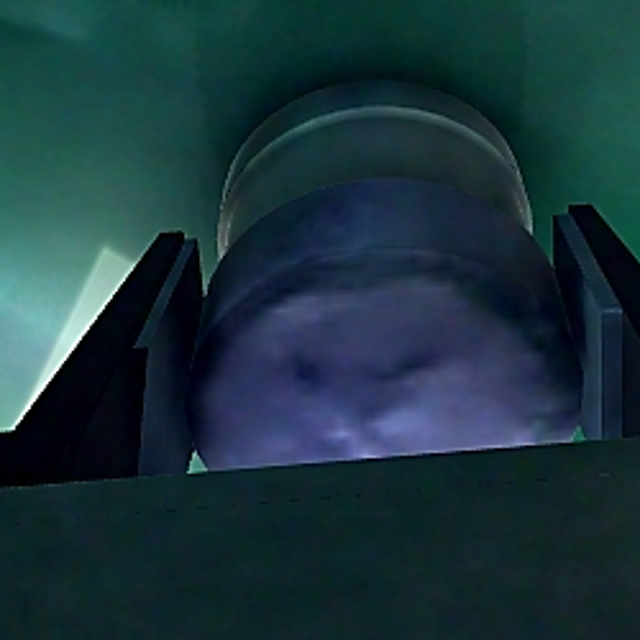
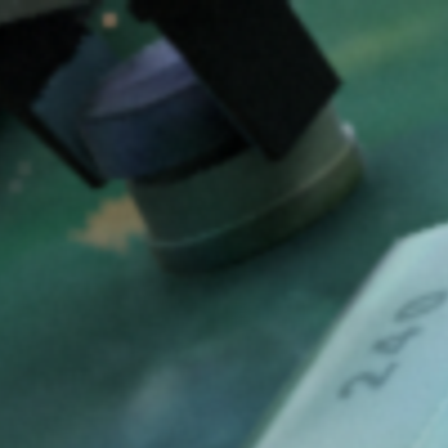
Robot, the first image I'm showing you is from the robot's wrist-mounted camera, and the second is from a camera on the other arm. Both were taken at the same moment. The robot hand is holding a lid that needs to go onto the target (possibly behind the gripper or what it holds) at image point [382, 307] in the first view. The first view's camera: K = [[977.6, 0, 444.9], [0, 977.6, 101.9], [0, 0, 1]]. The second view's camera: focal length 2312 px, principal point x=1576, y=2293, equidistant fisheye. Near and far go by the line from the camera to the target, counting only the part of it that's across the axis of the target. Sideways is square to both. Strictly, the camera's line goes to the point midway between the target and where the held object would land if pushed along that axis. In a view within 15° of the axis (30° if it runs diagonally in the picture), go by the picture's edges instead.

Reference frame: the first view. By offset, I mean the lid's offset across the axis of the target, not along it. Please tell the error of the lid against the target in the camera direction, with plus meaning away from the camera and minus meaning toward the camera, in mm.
-2.6 mm
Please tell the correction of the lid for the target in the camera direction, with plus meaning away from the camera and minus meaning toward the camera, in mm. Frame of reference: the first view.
+2.6 mm
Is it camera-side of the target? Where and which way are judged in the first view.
Yes.
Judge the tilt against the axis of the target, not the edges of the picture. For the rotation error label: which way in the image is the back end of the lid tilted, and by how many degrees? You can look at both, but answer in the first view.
Left, 2°
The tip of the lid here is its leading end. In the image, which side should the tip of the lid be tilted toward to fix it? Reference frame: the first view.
Left
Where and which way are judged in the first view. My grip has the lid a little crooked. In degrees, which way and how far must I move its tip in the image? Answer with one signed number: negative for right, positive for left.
2°
